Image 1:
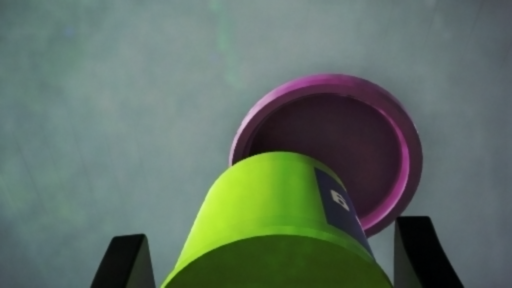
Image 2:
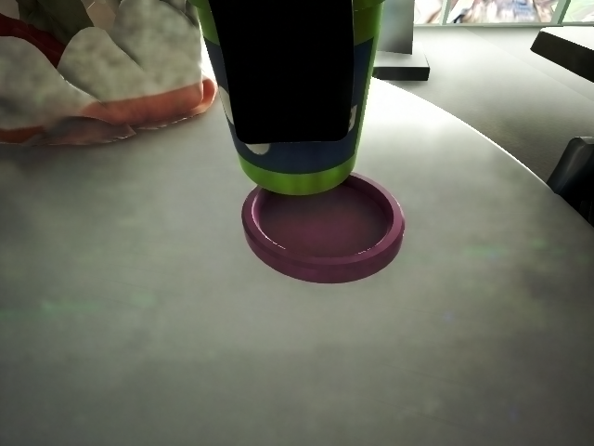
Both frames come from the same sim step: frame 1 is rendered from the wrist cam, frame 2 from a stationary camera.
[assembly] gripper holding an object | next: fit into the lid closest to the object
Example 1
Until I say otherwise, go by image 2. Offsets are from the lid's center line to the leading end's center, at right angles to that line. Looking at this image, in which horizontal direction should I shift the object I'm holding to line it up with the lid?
To the right.
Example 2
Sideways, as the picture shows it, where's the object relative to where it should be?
Too far left
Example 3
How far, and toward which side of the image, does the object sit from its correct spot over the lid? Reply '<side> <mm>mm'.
left 7.7mm
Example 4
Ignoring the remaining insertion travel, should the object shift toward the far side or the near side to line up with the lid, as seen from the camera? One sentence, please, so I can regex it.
It should shift toward the near side.
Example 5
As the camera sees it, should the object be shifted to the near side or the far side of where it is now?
the near side
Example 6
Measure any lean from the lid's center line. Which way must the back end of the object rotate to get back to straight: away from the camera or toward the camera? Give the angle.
Away from the camera, 6°
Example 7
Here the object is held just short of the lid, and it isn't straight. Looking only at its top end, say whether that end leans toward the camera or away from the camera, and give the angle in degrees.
Toward the camera, 6°
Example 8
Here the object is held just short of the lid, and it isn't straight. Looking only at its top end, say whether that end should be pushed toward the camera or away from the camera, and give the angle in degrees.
Away from the camera, 6°
